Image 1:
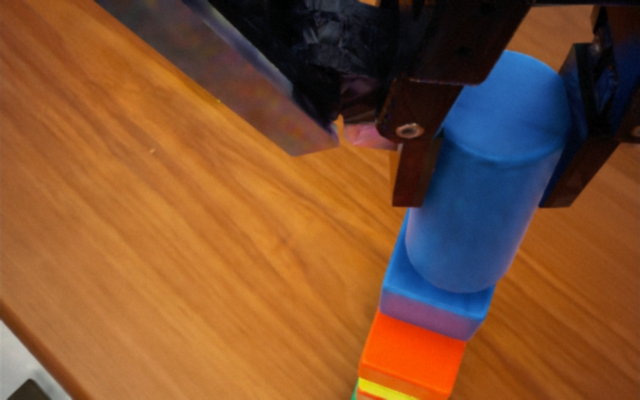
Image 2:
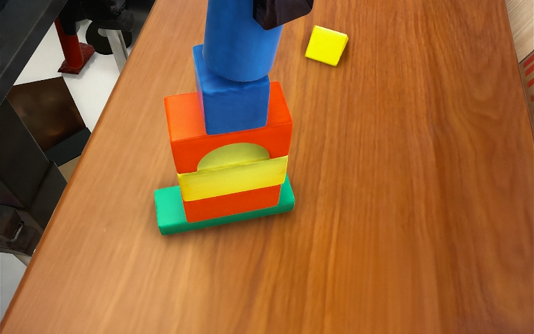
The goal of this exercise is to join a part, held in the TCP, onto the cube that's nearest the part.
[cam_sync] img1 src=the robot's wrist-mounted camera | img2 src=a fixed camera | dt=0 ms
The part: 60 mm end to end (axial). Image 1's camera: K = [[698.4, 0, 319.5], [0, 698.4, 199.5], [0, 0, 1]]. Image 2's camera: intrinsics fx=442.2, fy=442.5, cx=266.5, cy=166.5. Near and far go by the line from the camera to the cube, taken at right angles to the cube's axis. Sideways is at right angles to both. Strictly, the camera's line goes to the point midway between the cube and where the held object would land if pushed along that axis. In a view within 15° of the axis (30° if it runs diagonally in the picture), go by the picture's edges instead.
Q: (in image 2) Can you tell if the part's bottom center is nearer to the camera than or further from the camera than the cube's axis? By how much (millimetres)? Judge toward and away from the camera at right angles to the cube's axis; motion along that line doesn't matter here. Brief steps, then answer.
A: Image 2: bottom at (237, 58), cube at (230, 62)
Image 1: bottom at (459, 243), cube at (447, 255)
Let g be the gap along the axis, d the offset away from image 2's camera, and s the offset to the right in image 2
s ≈ 3.3 mm
In image 2 it looks 1.8 mm out along the axis: 0.72 g + 0.69 d - 0.01 s = 1.8
In image 1 it looks 1.6 mm across the axis (right is positive): -0.99 d + 0.1 s = 1.6
Solving: g = 3.8 mm, d = -1.3 mm
So: Nearer, 1.3 mm

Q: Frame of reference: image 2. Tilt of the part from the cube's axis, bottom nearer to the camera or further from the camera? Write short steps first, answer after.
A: If it were straight, the part would be seen about 47° from end-on
It's seen about 51° from end-on
Its upper end leans 51 - 47 = 4° further from the camera, so its bottom points nearer to the camera
So: Nearer

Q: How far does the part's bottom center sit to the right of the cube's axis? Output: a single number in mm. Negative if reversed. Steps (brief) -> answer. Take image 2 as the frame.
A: Bottom at (237, 58), cube at (230, 62)
Gap along the axis ≈ 3.7 mm
Pushed straight on, it lands at (238, 64)
Its miss has a component of 7.7 px to the right
Scale that way ≈ 2.31 px/mm
Offset = 7.7 / 2.31 = 3.3 mm
So: 3.3
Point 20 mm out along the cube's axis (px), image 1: (457, 231)
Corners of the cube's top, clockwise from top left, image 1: (412, 193), (513, 225), (486, 322), (380, 286)
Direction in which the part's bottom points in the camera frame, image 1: [0.02, 0.52, 0.85]
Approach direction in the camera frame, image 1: [0.04, 0.38, 0.92]
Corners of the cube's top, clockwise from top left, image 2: (191, 43), (255, 35), (271, 82), (201, 93)
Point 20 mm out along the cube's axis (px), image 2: (229, 25)
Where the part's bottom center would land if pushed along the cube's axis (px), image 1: (457, 248)
